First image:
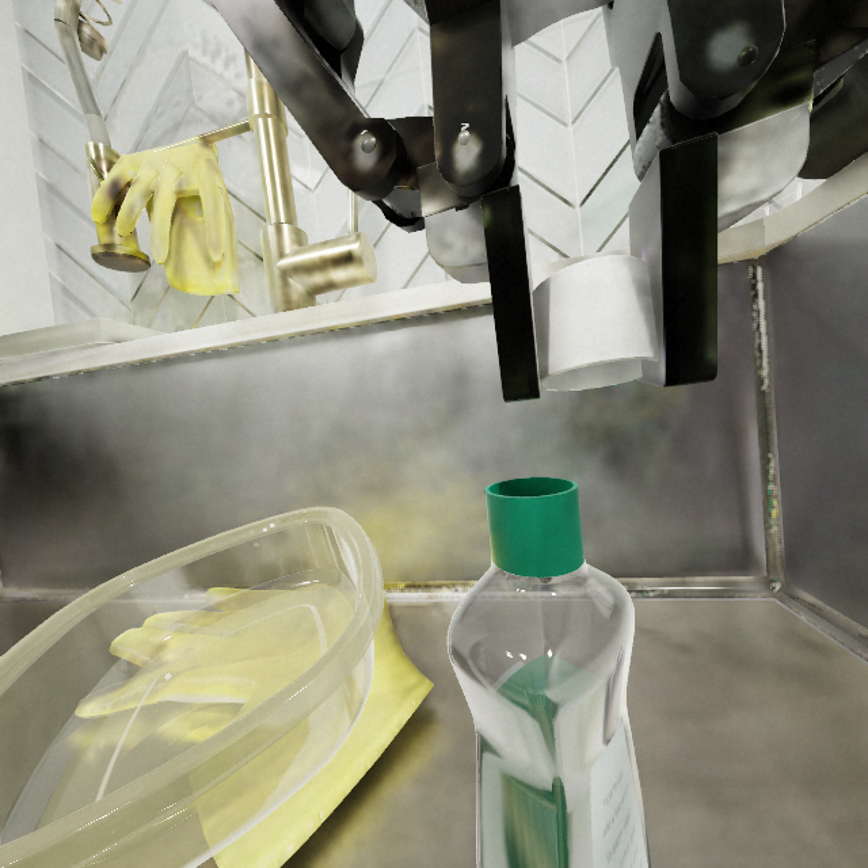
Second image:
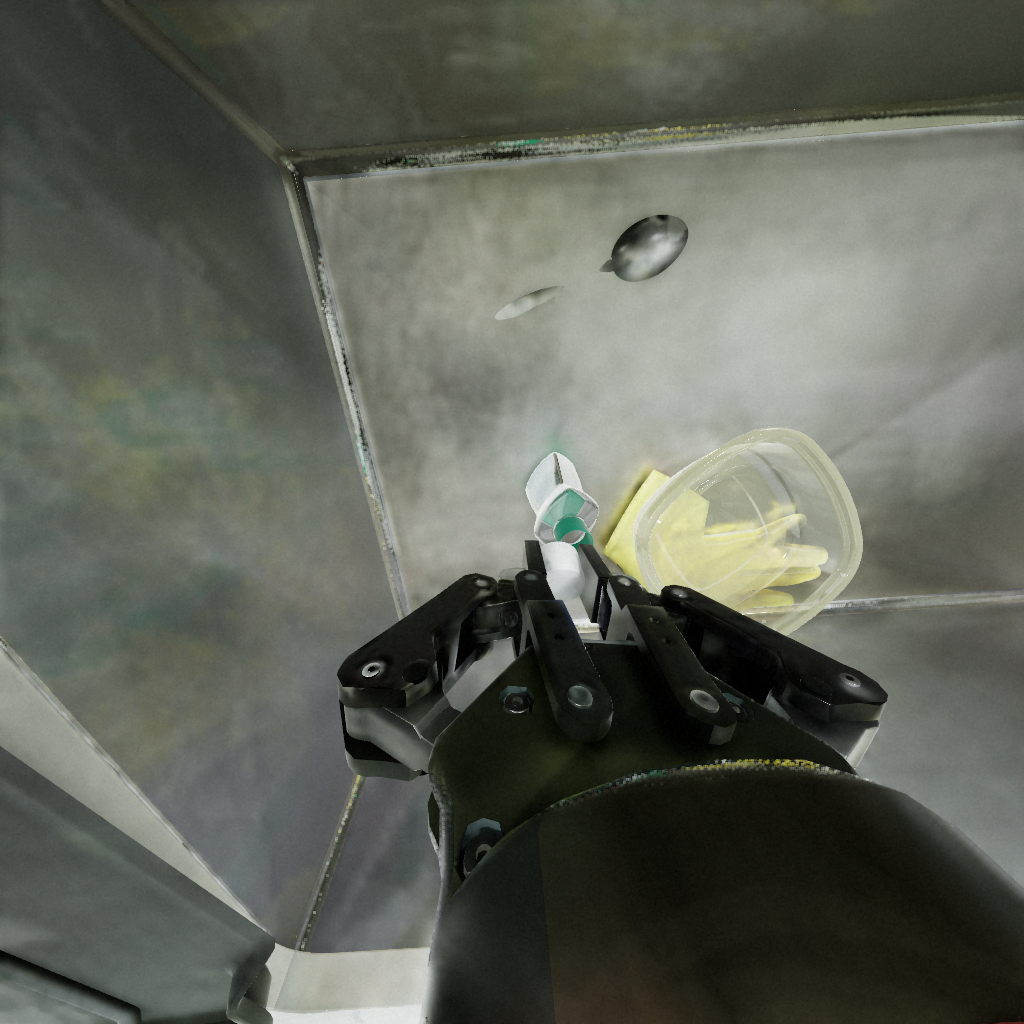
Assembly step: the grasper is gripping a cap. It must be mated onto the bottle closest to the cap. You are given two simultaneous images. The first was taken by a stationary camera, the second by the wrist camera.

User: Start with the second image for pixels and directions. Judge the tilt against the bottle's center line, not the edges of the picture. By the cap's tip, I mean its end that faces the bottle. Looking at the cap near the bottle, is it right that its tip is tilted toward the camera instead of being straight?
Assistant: Yes
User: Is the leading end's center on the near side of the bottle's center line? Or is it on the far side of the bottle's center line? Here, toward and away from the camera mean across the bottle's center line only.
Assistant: near side
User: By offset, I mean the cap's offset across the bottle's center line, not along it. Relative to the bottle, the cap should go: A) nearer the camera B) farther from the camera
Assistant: B
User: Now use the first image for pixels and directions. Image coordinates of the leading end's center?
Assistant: [596, 377]
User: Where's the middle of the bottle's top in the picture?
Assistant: [529, 486]
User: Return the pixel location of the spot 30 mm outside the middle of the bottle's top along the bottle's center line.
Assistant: [516, 352]
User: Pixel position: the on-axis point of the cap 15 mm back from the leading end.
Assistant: [587, 305]
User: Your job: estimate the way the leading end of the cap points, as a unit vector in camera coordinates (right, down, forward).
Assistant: [0.07, 0.99, -0.11]
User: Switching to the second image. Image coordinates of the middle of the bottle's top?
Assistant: [575, 544]
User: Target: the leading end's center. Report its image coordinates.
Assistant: [555, 559]
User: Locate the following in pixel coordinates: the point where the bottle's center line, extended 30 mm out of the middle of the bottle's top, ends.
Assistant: [587, 575]
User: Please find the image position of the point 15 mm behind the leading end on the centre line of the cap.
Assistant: [560, 580]
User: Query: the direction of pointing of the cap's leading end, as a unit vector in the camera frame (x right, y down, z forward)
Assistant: [-0.03, -0.55, 0.83]
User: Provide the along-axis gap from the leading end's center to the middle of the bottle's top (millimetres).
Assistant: 22.2 mm
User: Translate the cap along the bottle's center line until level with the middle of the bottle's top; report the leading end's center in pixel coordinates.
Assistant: [549, 538]
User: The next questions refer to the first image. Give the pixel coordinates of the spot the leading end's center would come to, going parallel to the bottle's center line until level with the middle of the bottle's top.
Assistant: [606, 487]
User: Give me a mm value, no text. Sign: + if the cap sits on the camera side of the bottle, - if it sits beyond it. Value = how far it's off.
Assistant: 2.9
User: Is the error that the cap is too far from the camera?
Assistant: No
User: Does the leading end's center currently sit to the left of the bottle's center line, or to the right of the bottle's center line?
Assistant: right
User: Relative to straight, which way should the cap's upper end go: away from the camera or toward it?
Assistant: Its upper end should go toward the camera.
